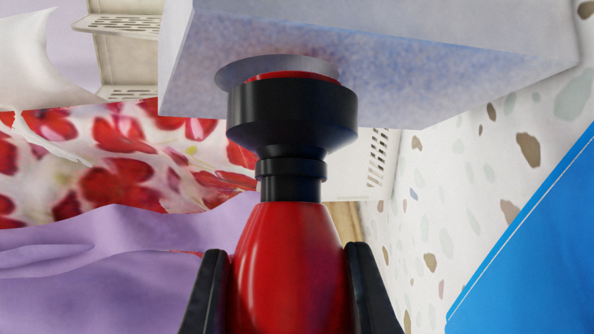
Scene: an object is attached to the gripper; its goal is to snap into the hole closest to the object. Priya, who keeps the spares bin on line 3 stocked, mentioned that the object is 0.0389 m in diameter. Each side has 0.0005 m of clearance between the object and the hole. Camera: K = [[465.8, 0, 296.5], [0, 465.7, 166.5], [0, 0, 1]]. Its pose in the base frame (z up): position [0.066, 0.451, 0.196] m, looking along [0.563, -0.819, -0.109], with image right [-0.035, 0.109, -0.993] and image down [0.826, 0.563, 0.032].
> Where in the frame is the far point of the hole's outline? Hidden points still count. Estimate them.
(278, 99)
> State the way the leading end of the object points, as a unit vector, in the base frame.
[-0.71, -0.70, -0.07]
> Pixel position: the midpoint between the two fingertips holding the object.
(290, 269)
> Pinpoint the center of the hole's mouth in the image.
(277, 79)
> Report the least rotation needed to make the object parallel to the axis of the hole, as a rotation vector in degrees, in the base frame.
[-3, 3, 0]
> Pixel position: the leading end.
(293, 89)
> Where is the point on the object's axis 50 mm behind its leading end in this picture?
(289, 257)
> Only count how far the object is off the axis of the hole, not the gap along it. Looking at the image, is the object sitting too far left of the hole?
No
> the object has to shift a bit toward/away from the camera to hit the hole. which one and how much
away, 8.4 mm
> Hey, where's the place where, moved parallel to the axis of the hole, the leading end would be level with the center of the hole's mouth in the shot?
(291, 69)
